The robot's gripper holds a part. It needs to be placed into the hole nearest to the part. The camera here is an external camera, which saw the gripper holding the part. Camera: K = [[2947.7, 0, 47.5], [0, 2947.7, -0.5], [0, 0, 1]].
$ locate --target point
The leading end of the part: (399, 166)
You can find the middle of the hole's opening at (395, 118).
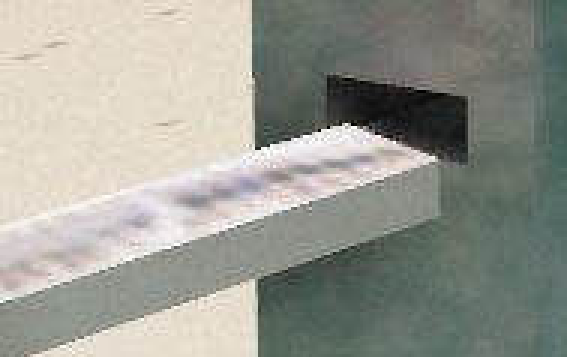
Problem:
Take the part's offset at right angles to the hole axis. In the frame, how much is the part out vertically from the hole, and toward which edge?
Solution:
4 mm, toward the bottom edge
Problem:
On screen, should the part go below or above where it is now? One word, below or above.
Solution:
above
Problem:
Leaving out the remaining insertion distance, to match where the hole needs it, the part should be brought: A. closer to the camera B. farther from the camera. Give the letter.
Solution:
B
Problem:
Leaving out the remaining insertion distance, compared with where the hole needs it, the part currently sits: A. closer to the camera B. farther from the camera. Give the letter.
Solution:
A
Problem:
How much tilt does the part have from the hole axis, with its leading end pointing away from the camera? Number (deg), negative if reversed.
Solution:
-13
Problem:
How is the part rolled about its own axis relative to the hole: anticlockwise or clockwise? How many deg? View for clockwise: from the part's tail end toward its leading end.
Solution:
1° clockwise
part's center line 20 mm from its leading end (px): (203, 228)
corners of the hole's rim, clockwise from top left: (325, 74), (467, 96), (467, 164), (325, 140)
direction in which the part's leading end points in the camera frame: [0.80, -0.20, 0.57]
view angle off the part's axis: 49°
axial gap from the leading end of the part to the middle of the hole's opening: 3 mm
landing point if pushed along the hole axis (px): (418, 159)
